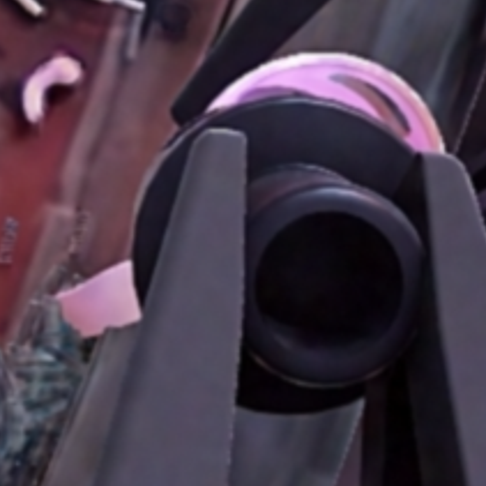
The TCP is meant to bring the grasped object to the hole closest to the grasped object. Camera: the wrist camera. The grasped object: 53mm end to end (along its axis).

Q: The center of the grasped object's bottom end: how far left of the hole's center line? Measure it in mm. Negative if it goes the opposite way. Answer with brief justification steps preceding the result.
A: Leading end at (262, 229), hole at (322, 181)
Gap along the axis ≈ 18.5 mm
Pushed straight in, it lands at (248, 220)
Its miss has a component of 74.0 px left
Scale that way ≈ 8.39 px/mm
Offset = 74.0 / 8.39 = 8.8 mm
So: 8.8
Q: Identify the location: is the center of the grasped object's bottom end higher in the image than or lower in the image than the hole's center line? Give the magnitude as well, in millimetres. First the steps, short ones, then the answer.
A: Leading end at (262, 229), hole at (322, 181)
Gap along the axis ≈ 18.5 mm
Pushed straight in, it lands at (248, 220)
Its miss has a component of 38.1 px down in the image
Scale that way ≈ 8.42 px/mm
Offset = 38.1 / 8.42 = 4.5 mm
So: lower, 4.5 mm
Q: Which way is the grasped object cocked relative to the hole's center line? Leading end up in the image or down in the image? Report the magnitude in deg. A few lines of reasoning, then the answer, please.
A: Leading end at (262, 229)
50 mm back along its center line: (324, 281)
If it were straight, that would be at (326, 269)
The difference has a component of 11.7 px down in the image
At about 14.0 px/mm, that's 11.7 / 14.0 = 0.8 mm
Its tail end leans asin(0.8 / 50) = 1° that way, so its leading end points up in the image
So: up, 1 deg
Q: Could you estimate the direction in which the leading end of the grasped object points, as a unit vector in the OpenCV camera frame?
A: [-0.14, -0.04, 0.99]
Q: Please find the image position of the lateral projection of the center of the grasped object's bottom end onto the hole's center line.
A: (345, 186)
